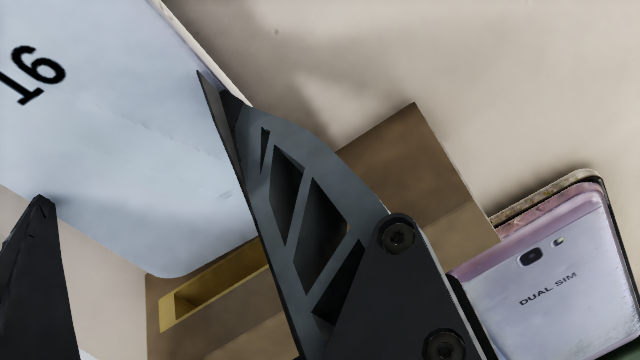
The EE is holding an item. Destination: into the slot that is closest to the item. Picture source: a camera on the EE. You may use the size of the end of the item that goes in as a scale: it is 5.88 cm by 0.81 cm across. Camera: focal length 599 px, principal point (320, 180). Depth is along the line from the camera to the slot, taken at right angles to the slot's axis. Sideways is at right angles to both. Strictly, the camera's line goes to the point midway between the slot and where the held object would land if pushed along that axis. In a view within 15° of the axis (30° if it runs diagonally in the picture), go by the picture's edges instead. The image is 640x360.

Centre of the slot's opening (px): (249, 260)
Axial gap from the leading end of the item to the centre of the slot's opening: 5.3 mm
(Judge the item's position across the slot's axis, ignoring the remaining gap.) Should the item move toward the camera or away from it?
toward
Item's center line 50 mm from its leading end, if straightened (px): (126, 143)
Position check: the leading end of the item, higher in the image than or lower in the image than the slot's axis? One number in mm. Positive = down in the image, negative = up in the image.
-5.0
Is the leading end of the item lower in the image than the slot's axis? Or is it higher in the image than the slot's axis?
Higher
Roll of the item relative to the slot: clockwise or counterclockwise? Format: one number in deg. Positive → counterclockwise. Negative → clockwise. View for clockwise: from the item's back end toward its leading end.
-1
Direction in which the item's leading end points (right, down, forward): [0.44, 0.50, 0.75]
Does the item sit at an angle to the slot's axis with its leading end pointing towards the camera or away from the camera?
Away
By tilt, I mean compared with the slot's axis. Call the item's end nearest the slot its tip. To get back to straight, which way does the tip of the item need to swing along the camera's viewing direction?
Toward the camera
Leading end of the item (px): (241, 233)
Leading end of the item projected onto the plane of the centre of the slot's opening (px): (251, 241)
